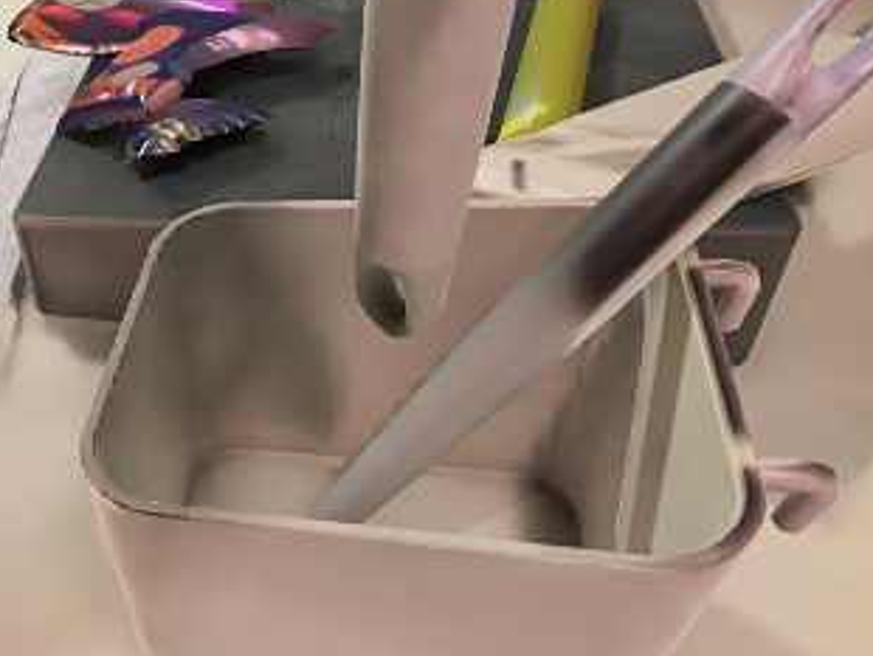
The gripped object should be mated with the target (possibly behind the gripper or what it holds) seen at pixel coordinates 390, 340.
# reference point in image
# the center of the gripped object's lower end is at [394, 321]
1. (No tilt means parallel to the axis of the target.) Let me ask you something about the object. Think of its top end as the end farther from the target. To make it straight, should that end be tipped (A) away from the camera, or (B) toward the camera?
A
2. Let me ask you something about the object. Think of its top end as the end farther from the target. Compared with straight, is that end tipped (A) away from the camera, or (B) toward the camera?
B
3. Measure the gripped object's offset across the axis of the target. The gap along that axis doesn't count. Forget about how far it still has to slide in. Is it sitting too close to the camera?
No
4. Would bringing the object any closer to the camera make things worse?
No
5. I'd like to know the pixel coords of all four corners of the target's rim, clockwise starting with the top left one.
[172, 207], [668, 204], [769, 569], [74, 493]
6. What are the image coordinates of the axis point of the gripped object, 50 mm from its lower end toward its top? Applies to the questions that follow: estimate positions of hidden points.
[425, 85]
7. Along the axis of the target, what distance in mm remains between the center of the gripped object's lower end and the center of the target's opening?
3 mm
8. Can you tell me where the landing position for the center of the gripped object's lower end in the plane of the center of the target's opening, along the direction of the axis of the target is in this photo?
[393, 335]
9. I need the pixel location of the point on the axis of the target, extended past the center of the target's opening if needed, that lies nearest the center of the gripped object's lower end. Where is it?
[391, 326]
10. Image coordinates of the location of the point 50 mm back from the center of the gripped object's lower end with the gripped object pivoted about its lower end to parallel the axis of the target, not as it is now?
[424, 4]
